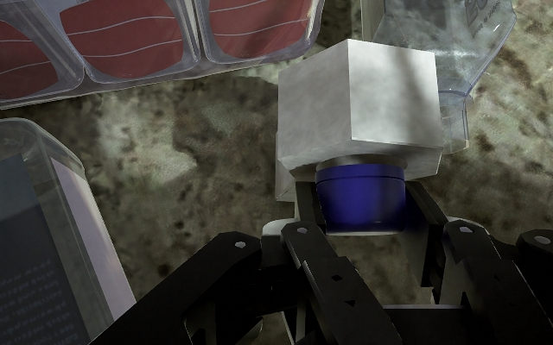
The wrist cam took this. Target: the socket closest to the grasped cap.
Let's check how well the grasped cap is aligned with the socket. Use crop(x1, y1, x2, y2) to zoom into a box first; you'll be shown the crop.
crop(290, 100, 480, 290)
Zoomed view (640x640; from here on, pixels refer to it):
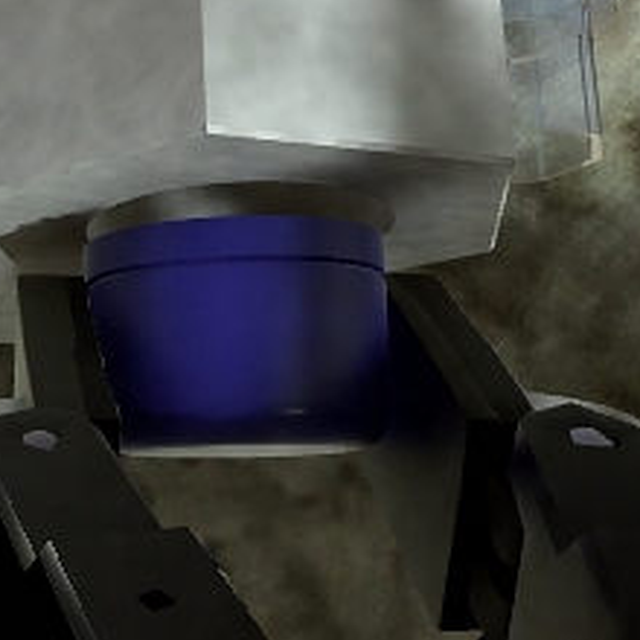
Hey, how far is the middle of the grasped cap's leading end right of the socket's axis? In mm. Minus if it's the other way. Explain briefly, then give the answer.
Leading end at (230, 245), socket at (238, 229)
Gap along the axis ≈ 3.1 mm
Pushed straight in, it lands at (229, 218)
Its miss has a component of 8.0 px left
Scale that way ≈ 9.32 px/mm
Offset = 8.0 / 9.32 = 0.9 mm
So: -0.9
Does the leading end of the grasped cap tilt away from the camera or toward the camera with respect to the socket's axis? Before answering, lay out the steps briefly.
Leading end at (230, 245)
20 mm back along its center line: (239, 433)
If it were straight, that would be at (238, 431)
The difference has a component of 2.8 px away from the camera
At about 1.52 px/mm, that's 2.8 / 1.52 = 1.8 mm
Its back end leans asin(1.8 / 20) = 5° that way, so its leading end points toward the camera
So: toward
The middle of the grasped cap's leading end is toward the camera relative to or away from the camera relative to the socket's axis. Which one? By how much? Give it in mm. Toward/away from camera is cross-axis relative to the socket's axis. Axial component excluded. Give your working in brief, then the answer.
Leading end at (230, 245), socket at (238, 229)
Gap along the axis ≈ 3.1 mm
Pushed straight in, it lands at (229, 218)
Its miss has a component of 11.4 px toward the camera
Scale that way ≈ 2.63 px/mm
Offset = 11.4 / 2.63 = 4.3 mm
So: toward, 4.3 mm
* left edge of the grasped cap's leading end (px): (83, 251)
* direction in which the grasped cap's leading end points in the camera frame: [-0.01, -0.98, 0.19]
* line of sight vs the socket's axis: 74 degrees
